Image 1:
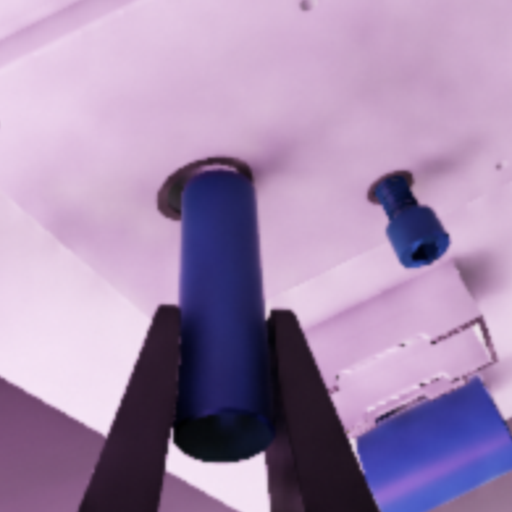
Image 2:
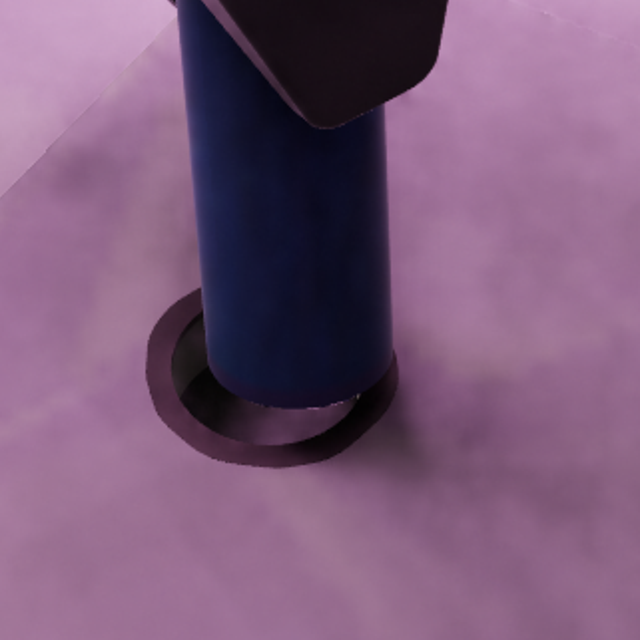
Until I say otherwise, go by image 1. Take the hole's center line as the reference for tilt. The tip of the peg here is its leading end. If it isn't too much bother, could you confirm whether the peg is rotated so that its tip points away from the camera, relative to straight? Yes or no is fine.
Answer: Yes
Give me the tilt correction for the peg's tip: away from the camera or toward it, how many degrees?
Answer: Toward the camera, 8°
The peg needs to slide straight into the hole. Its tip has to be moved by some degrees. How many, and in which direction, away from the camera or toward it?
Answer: 8 degrees, toward the camera.
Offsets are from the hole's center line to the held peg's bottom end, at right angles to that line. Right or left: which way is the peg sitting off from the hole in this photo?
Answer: right
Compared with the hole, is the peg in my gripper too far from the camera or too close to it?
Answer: It's too close to the camera.
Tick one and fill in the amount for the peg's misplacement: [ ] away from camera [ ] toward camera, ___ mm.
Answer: Toward camera, 1 mm
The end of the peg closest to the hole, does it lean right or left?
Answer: It leans right.
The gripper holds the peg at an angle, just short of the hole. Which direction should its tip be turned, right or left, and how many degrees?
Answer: Left, 12 degrees
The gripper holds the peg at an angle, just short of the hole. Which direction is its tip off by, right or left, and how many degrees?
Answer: Right, 12 degrees
